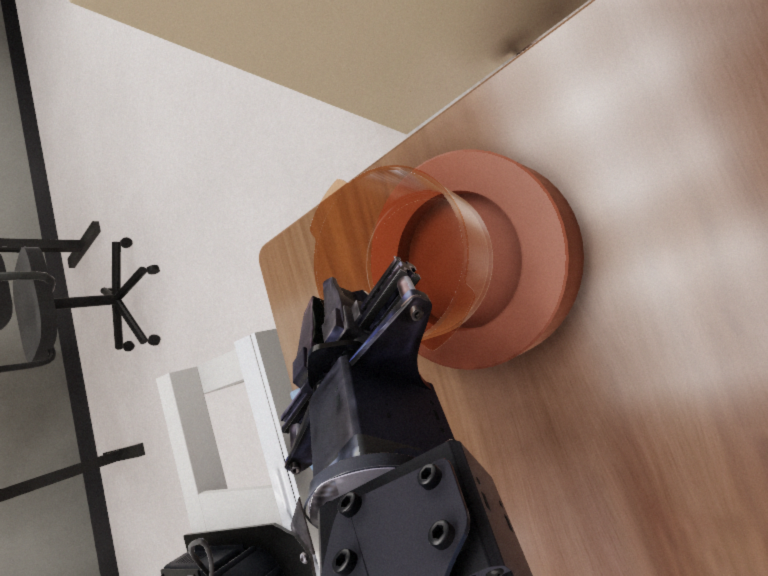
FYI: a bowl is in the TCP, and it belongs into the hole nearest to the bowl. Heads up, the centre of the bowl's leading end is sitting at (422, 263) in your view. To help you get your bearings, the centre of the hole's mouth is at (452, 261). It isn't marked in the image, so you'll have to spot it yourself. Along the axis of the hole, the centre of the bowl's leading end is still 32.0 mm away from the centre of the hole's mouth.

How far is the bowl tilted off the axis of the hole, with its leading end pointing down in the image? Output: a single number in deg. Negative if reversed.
4.4
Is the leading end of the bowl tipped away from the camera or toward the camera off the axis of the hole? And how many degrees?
away, 4.8 degrees
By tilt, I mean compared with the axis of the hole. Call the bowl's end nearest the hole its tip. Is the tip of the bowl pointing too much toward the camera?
No
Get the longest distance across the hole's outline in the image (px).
141 px
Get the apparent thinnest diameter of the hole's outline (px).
124 px
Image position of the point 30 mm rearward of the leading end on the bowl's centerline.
(392, 259)
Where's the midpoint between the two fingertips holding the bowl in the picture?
(332, 298)
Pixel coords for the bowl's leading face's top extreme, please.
(423, 190)
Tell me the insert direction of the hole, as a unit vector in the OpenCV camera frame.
[0.63, -0.07, 0.78]
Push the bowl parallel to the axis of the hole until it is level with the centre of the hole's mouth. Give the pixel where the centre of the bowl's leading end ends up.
(451, 262)
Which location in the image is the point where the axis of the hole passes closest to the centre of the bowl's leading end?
(423, 262)
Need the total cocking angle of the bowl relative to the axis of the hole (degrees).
6.6 degrees
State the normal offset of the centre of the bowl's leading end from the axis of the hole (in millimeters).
0.5 mm
